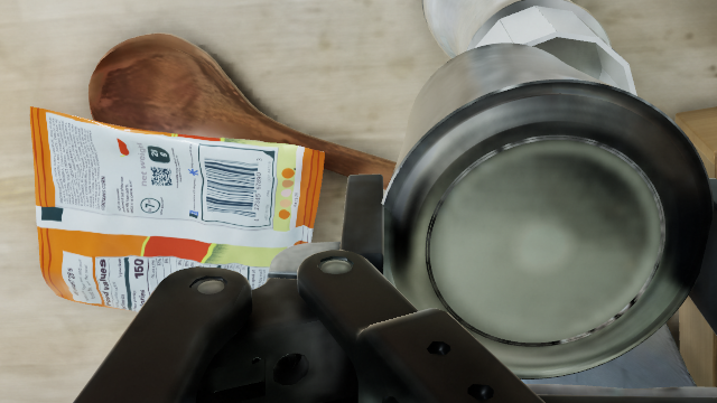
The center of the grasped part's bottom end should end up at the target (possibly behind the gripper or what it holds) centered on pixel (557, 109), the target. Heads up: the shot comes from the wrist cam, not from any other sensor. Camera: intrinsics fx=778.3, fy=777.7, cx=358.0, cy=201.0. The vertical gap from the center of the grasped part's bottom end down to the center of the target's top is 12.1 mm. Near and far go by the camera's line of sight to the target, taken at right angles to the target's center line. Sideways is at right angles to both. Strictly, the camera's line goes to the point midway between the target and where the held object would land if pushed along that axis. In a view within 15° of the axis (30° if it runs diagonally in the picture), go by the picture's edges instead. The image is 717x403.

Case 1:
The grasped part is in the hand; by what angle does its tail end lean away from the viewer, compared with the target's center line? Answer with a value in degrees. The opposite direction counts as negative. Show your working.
Leading end at (498, 133)
50 mm back along its center line: (534, 220)
If it were straight, that would be at (529, 219)
The difference has a component of 3.3 px away from the viewer
At about 4.37 px/mm, that's 3.3 / 4.37 = 0.8 mm
Its tail end leans asin(0.8 / 50) = 1° that way, so its leading end points toward the viewer
Answer: 1
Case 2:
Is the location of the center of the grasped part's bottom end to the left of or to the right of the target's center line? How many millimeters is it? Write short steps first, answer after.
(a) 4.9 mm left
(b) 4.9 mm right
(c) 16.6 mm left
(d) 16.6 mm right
Leading end at (498, 133), target at (557, 109)
Gap along the axis ≈ 12.1 mm
Pushed straight on, it lands at (492, 118)
Its miss has a component of 62.6 px to the left
Scale that way ≈ 3.76 px/mm
Offset = 62.6 / 3.76 = 16.6 mm
Answer: c
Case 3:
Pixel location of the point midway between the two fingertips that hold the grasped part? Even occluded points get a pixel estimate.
(522, 207)
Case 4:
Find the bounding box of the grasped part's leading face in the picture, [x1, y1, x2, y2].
[406, 42, 591, 216]
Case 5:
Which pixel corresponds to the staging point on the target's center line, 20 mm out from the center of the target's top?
(573, 135)
